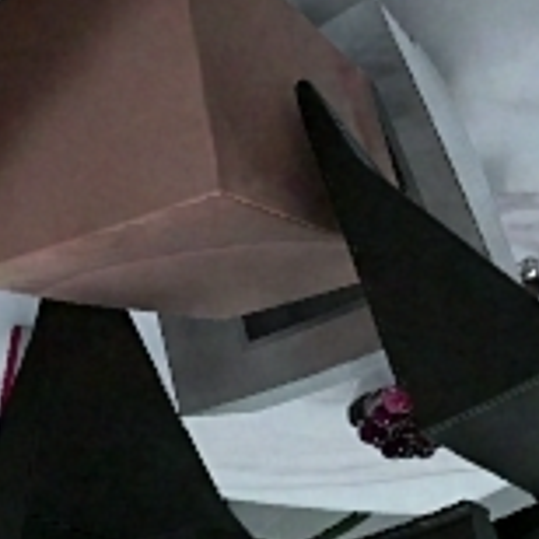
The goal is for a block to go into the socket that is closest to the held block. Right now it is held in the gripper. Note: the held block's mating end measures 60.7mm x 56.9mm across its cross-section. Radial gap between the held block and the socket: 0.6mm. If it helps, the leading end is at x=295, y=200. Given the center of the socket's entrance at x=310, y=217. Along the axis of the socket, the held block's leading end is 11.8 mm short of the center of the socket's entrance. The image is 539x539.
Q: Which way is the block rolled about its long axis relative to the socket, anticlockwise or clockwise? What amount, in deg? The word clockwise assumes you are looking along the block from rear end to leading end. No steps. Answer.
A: 6 degrees clockwise
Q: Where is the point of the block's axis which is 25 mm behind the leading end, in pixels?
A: x=253, y=182
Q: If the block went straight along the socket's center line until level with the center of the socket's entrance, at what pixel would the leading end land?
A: x=313, y=208
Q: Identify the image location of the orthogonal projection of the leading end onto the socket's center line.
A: x=292, y=210
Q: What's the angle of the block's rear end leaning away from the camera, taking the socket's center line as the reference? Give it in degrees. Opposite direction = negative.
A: -1
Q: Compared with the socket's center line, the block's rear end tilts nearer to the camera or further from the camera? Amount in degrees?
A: 1 degree nearer
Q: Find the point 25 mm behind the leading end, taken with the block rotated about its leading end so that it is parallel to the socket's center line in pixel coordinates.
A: x=252, y=179
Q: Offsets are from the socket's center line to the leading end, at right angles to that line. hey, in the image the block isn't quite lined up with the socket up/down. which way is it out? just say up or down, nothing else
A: up
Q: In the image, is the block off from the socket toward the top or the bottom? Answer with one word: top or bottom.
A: top
